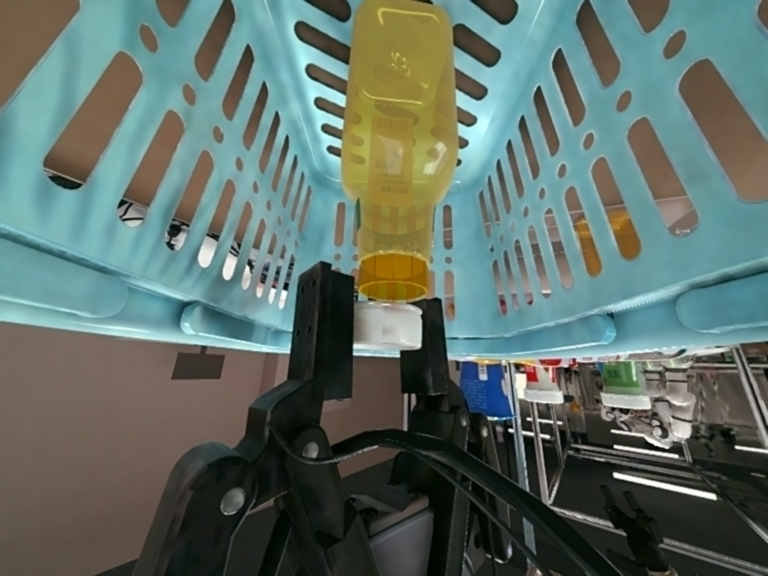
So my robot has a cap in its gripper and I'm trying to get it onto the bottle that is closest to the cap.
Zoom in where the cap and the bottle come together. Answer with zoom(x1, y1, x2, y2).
zoom(290, 240, 440, 390)
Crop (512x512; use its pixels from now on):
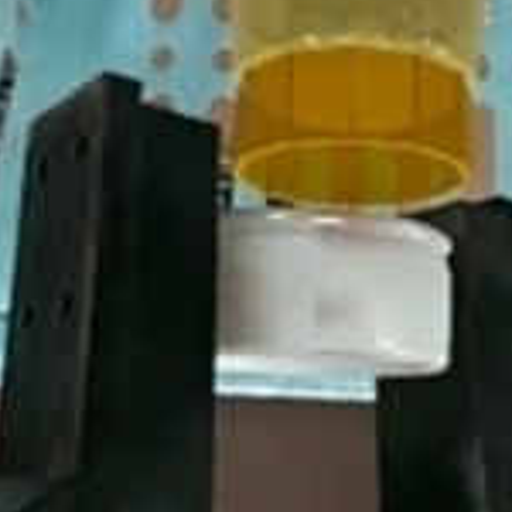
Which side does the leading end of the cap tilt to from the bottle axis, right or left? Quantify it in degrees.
0°
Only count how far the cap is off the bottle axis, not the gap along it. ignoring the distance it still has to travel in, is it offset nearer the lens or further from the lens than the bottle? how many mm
further from the lens, 3 mm
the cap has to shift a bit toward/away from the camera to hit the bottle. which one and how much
toward, 3 mm
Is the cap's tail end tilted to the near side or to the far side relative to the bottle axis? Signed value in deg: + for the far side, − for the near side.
1
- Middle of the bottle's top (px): [351, 178]
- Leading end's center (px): [306, 240]
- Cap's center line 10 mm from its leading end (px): [303, 313]
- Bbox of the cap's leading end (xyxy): [162, 205, 449, 265]
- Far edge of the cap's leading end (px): [308, 265]
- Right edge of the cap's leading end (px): [448, 245]
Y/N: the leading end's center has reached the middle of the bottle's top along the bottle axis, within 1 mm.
No
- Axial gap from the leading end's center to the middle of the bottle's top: 8 mm
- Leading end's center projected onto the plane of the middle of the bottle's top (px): [308, 182]
